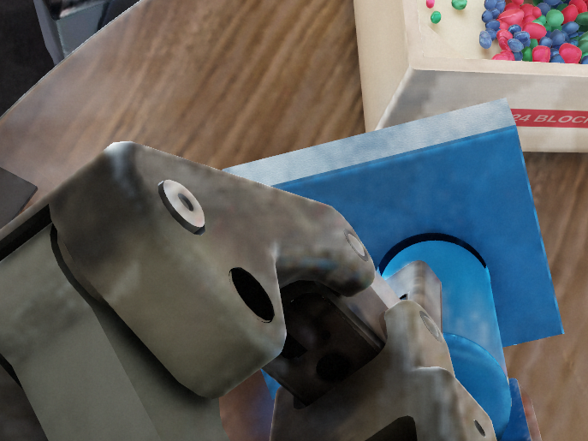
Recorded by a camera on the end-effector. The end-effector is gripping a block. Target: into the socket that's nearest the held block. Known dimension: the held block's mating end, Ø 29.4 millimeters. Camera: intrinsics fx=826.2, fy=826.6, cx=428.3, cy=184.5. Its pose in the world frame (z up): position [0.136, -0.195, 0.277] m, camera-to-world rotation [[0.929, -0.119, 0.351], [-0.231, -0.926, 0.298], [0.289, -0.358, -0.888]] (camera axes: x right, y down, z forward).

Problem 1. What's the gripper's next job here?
Tilt the block's rear end 7° farther from the camera, pivoting on its leading end. Shift the block 0.6 mm left. Then slide it straight in.
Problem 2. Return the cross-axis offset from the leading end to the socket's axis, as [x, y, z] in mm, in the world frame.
[-0.6, 0.1, -0.3]
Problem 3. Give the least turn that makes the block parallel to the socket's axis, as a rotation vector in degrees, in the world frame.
[6, -1, 2]
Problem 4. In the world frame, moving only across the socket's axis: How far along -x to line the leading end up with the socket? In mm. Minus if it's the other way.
+0.6
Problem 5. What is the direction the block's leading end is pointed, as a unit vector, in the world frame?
[0.38, 0.50, -0.78]
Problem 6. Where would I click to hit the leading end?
[435, 294]
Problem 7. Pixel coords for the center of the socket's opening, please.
[432, 286]
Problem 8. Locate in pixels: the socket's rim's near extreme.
[431, 232]
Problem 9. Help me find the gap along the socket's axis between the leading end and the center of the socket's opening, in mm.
4.6 mm
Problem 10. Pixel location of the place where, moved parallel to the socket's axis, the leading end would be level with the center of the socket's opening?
[434, 286]
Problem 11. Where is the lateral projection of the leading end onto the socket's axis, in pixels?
[432, 294]
